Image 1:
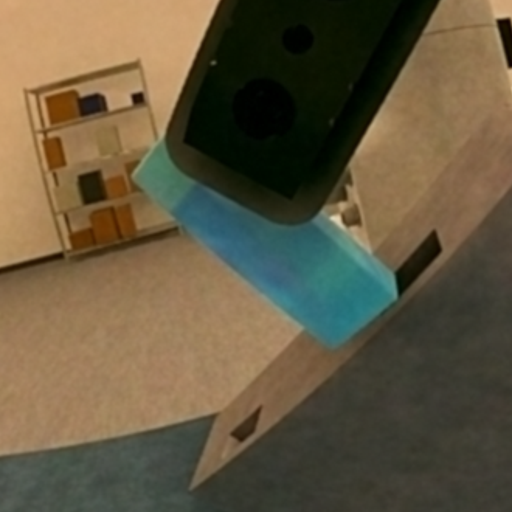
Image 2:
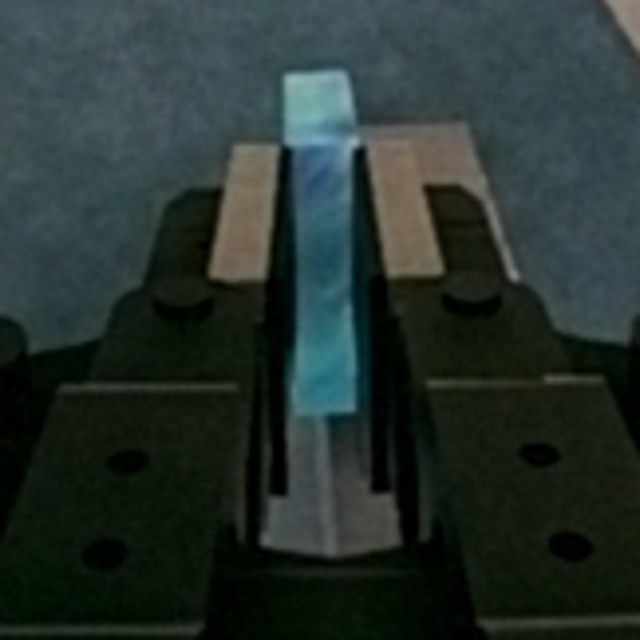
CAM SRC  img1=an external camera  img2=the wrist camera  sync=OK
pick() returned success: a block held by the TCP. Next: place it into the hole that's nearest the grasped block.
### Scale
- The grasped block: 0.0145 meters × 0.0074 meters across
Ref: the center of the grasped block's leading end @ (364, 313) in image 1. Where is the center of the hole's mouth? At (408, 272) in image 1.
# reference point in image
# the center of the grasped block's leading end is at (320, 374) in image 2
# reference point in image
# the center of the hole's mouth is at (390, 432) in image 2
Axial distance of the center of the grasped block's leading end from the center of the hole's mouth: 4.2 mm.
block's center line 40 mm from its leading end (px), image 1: (174, 147)
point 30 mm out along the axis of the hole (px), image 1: (266, 173)
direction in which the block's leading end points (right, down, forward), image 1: [0.74, 0.67, 0.10]
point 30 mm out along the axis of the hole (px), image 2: (393, 229)
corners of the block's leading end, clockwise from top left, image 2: (288, 336), (343, 333), (355, 414), (295, 417)
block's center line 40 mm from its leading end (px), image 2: (320, 119)
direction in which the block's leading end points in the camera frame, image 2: [0.00, 0.85, 0.53]
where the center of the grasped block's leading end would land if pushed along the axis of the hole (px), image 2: (320, 400)
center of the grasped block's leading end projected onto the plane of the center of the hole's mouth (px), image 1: (384, 325)
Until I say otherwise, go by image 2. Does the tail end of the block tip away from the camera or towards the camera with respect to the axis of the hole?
towards
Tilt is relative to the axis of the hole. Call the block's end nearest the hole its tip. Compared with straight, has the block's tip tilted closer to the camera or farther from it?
Farther from the camera.
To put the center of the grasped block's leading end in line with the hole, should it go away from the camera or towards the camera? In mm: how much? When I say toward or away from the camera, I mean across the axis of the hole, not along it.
towards, 6.3 mm
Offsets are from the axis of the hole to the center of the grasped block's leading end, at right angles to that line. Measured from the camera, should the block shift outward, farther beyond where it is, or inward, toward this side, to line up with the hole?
Inward
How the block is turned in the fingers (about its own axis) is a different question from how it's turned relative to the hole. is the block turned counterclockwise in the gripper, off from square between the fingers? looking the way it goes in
yes
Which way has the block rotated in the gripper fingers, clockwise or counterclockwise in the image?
Counterclockwise
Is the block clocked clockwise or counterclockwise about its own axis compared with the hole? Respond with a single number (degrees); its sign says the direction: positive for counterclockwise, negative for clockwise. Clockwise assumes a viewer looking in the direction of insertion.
1
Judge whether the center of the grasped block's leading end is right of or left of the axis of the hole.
left
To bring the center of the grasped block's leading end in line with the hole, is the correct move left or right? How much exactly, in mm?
right, 8.9 mm
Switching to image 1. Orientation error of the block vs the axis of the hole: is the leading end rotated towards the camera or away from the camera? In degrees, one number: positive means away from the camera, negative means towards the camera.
3
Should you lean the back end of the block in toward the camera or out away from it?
away
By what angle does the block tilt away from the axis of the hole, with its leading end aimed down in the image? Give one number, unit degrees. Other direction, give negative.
7
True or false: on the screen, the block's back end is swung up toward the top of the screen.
True
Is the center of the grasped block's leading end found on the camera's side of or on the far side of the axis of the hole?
camera's side
